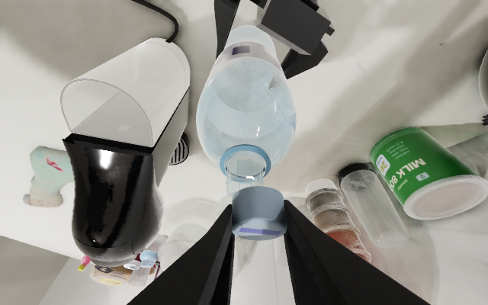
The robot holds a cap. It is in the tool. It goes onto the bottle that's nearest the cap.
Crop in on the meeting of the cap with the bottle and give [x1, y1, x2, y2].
[210, 150, 310, 250]
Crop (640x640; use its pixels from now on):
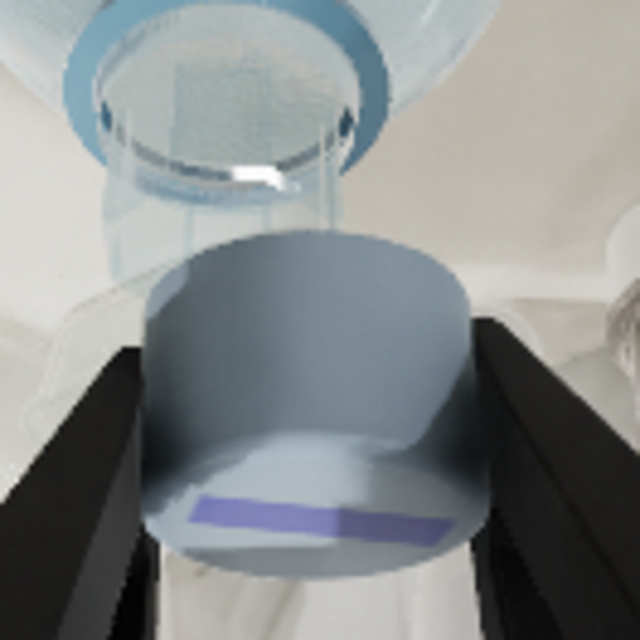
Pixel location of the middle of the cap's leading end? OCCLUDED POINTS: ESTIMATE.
(305, 321)
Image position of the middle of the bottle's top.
(223, 249)
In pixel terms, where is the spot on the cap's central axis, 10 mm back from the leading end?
(310, 432)
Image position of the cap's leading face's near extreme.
(309, 230)
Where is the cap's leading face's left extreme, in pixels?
(142, 323)
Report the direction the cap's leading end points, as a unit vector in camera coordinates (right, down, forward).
[0.01, -0.73, 0.68]
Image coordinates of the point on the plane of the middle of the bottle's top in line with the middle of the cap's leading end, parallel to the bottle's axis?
(303, 272)
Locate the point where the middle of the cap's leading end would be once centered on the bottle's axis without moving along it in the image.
(222, 298)
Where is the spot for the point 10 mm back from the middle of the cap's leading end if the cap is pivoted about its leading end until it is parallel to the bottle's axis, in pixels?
(310, 425)
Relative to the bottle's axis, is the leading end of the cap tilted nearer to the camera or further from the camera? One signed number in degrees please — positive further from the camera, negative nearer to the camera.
-6
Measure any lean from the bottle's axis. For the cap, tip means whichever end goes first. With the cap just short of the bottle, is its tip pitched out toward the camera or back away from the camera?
Out toward the camera
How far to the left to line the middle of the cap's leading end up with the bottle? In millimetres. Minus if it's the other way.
+7
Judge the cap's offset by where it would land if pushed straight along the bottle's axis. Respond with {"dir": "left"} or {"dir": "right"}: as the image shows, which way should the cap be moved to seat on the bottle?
{"dir": "left"}
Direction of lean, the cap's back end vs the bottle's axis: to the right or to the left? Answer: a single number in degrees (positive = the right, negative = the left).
0
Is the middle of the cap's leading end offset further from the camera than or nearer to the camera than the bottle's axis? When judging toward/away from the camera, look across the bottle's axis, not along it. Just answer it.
Further
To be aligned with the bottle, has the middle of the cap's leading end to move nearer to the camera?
Yes
